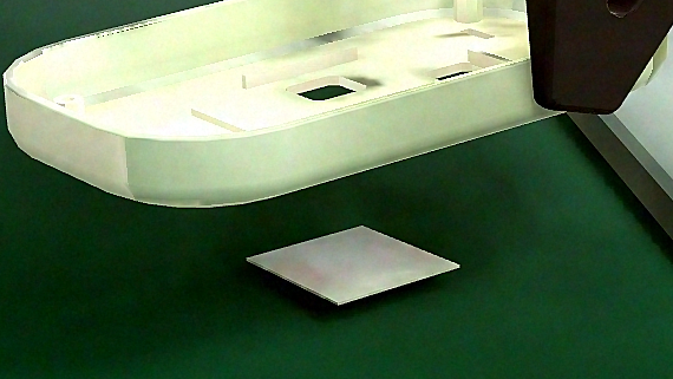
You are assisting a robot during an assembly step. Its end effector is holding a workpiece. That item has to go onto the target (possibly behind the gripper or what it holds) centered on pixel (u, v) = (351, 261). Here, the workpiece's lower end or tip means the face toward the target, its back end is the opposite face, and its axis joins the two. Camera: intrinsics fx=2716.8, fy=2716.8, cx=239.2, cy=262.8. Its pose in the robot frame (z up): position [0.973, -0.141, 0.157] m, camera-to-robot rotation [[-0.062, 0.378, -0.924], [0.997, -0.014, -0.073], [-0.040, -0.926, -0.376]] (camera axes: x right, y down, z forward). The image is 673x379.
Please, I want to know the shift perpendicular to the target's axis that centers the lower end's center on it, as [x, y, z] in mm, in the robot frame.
[2.9, 0.6, 0.0]
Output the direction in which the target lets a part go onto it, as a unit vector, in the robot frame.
[0.00, 0.00, -1.00]
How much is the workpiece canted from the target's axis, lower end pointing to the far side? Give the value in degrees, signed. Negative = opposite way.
-1
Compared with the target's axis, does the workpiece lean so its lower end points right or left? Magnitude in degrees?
Right, 1°
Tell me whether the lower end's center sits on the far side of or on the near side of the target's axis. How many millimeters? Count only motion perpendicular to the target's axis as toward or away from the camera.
Far side, 3 mm
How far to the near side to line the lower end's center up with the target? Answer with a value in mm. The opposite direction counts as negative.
3
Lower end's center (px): (344, 107)
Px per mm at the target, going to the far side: 2.5
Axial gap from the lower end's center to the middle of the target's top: 23 mm
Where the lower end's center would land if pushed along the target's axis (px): (348, 254)
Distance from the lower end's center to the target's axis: 3 mm
